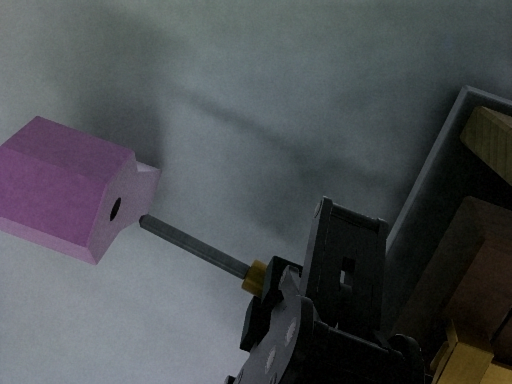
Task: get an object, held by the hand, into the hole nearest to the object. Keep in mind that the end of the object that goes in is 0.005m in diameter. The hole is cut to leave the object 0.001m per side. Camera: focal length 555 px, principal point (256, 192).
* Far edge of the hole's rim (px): (117, 210)
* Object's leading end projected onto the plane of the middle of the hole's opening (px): (116, 209)
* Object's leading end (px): (140, 218)
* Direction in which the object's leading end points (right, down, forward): [-0.89, -0.45, 0.06]
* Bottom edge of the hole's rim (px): (111, 219)
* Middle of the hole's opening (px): (115, 209)
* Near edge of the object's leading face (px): (138, 217)
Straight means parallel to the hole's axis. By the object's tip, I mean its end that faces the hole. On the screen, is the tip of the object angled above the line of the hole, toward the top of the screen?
Yes
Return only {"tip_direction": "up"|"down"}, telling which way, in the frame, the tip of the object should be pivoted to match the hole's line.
{"tip_direction": "down"}
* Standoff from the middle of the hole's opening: 8 mm
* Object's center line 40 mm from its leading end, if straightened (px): (256, 260)
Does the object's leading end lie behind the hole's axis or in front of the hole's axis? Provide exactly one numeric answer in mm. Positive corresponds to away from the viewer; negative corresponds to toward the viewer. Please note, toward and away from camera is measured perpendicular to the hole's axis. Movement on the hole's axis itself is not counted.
2
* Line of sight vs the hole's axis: 76°
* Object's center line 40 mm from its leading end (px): (250, 274)
